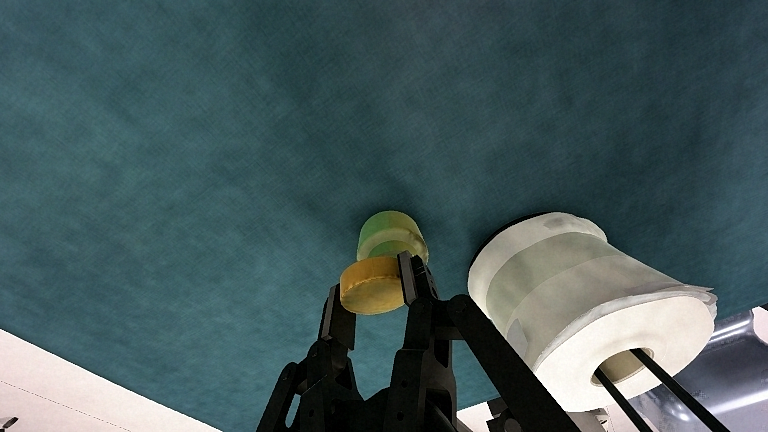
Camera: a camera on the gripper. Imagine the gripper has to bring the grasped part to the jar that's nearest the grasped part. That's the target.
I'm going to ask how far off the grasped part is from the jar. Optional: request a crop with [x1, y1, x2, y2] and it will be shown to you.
[260, 150, 440, 330]
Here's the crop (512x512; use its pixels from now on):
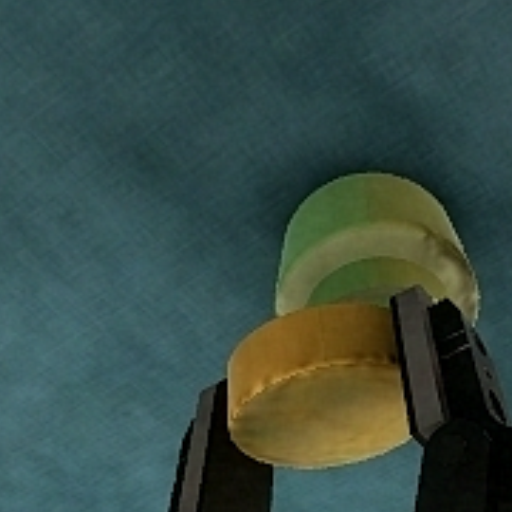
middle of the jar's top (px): (383, 352)
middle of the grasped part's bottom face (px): (328, 362)
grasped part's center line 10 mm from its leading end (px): (334, 401)
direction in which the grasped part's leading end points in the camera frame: [-0.16, -0.68, 0.71]
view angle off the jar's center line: 41°
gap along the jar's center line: 11.4 mm
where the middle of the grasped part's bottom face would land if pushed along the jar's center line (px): (327, 331)
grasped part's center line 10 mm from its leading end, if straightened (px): (328, 393)
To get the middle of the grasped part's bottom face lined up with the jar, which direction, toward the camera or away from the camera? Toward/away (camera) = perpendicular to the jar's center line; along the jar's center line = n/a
away
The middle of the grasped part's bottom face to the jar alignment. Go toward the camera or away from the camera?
away
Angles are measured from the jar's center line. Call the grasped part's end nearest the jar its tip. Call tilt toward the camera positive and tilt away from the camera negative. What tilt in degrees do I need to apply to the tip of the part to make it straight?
-18°
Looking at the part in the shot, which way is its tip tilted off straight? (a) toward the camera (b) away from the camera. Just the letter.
a
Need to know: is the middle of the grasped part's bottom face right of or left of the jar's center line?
left
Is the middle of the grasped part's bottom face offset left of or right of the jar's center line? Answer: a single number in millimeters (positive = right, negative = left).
-13.8
